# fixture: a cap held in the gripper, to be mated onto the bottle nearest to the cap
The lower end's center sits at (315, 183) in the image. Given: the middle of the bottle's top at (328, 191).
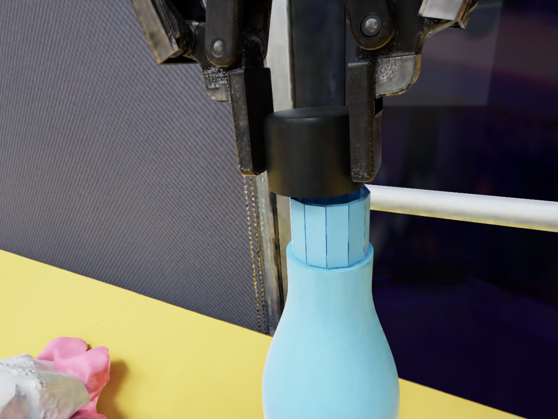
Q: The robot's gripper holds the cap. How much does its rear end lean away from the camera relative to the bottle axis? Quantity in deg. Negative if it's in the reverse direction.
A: +3
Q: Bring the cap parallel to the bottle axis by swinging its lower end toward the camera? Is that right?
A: No
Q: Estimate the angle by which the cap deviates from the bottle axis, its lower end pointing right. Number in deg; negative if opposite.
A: +1
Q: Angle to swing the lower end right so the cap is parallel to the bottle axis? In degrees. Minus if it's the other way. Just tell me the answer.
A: -1
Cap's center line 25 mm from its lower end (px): (313, 118)
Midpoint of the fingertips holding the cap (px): (311, 175)
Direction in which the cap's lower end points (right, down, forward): [0.07, 0.94, 0.33]
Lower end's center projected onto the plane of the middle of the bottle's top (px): (316, 192)
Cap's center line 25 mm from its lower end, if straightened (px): (314, 118)
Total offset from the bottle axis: 5 mm
